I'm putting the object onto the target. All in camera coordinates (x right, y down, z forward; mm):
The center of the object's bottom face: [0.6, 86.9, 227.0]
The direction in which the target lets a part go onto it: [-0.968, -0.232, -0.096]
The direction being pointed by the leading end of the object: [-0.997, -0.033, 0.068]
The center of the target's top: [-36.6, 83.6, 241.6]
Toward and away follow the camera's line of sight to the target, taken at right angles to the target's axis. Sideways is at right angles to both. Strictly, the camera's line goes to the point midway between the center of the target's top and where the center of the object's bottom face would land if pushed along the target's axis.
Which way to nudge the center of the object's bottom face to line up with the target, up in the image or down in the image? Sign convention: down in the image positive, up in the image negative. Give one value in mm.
-1.2
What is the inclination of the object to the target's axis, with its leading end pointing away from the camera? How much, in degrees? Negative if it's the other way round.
13
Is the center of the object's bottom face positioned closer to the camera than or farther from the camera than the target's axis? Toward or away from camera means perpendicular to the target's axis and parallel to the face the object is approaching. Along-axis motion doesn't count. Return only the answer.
closer
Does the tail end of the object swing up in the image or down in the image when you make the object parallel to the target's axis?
down
